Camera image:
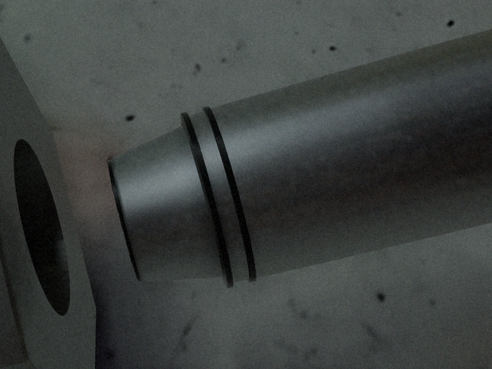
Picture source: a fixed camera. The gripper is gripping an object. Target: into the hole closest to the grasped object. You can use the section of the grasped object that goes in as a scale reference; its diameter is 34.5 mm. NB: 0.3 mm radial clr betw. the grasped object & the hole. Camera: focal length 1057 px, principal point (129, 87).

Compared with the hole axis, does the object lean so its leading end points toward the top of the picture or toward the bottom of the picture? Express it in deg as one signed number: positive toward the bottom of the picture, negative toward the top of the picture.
0
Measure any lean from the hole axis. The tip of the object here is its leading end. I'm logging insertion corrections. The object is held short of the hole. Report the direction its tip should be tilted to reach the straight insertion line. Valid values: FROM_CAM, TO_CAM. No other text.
FROM_CAM
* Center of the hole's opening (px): (43, 226)
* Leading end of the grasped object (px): (122, 221)
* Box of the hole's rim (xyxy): [13, 138, 70, 315]
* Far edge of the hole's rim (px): (59, 222)
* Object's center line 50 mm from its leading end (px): (373, 155)
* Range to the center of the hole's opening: 20.9 cm
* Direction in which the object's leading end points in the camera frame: [-0.97, 0.25, 0.00]
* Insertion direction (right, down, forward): [-0.96, 0.26, 0.09]
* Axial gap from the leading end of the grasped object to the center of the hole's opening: 16 mm
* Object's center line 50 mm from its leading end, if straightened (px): (378, 155)
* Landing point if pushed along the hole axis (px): (44, 241)
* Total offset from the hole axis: 3 mm
